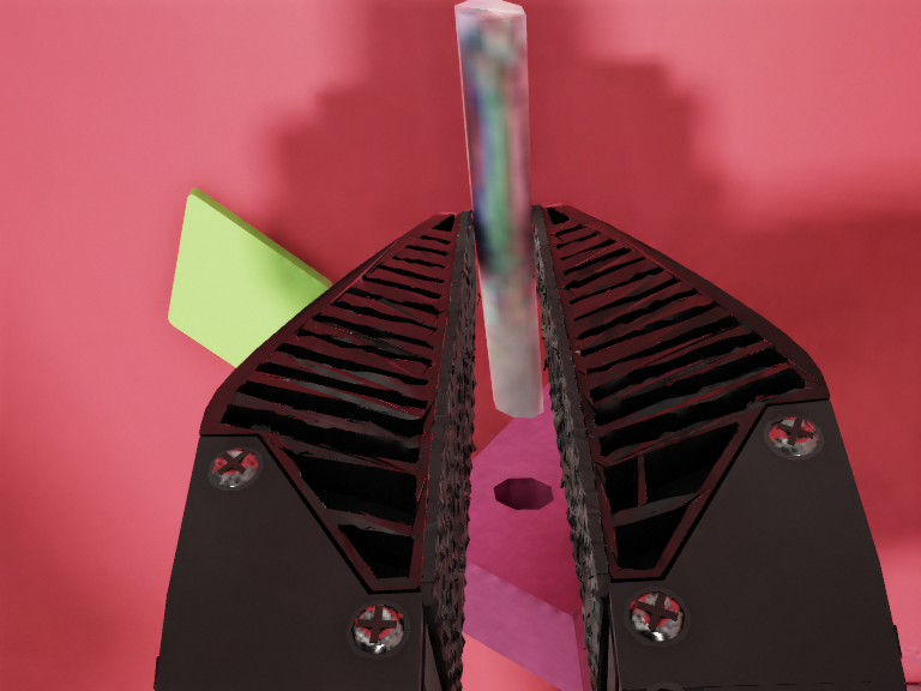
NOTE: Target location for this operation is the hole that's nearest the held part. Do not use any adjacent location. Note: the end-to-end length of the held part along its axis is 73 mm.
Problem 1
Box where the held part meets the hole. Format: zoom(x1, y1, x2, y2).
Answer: zoom(260, 230, 710, 680)
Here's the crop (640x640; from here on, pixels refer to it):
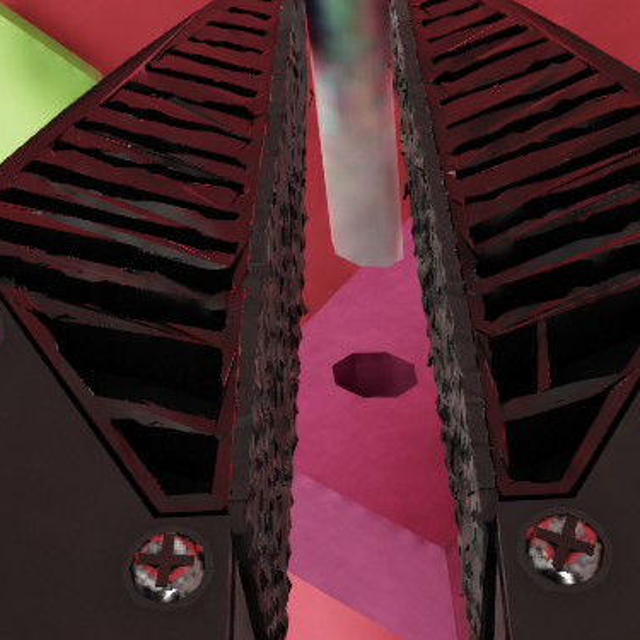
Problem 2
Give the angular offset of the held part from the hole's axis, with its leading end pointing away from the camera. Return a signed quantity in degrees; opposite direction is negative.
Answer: 8
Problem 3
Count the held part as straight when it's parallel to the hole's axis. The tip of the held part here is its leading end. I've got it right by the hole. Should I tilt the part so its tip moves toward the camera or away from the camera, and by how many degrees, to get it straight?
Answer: Tip toward the camera, 8°
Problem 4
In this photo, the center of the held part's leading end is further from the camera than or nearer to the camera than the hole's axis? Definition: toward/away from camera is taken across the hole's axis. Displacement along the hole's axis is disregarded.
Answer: nearer
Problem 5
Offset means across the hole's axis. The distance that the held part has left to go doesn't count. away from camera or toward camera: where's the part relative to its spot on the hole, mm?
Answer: toward camera, 5.4 mm
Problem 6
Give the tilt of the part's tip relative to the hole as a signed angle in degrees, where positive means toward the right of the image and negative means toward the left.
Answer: -3°
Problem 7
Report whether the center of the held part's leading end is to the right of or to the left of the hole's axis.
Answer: right
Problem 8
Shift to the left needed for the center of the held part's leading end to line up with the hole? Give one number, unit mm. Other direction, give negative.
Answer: 1.6
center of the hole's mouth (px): (374, 374)
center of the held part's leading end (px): (367, 249)
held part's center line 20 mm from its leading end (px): (358, 131)
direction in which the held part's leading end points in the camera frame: [0.09, 0.70, 0.71]
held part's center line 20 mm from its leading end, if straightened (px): (346, 117)
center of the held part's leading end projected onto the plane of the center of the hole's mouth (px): (391, 402)
